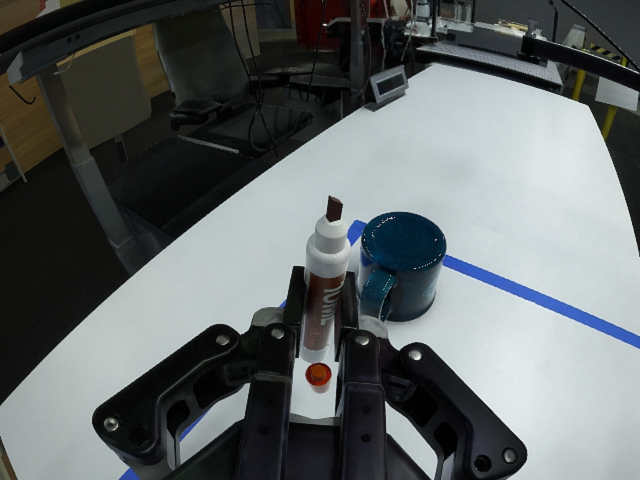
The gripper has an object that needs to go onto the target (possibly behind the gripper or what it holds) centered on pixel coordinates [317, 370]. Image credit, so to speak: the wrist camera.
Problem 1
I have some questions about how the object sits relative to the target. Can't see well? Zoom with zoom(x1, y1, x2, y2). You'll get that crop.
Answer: zoom(270, 320, 370, 420)
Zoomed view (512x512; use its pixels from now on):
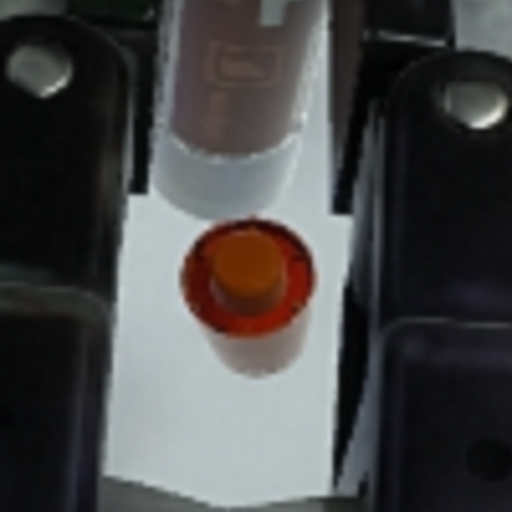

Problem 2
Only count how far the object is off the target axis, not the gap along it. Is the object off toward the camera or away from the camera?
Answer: toward the camera

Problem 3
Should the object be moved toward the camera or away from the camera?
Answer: away from the camera

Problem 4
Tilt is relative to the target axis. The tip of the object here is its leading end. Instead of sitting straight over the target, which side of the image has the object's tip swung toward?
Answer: Left

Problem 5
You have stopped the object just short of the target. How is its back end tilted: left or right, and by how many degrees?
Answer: Right, 8°

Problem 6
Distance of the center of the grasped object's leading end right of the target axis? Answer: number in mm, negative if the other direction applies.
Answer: -1

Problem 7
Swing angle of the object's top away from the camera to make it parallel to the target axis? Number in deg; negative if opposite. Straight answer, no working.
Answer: 3

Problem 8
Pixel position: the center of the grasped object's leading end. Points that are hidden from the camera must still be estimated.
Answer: [219, 154]

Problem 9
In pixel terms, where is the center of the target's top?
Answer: [245, 260]

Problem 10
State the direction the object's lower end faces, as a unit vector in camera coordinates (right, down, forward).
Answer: [-0.09, 0.71, 0.70]

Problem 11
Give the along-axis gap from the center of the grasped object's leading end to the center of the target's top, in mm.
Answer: 36 mm

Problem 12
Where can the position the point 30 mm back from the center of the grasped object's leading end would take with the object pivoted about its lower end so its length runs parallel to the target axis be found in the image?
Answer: [195, 21]

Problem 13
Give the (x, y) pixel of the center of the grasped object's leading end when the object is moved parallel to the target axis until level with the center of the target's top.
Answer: [242, 274]
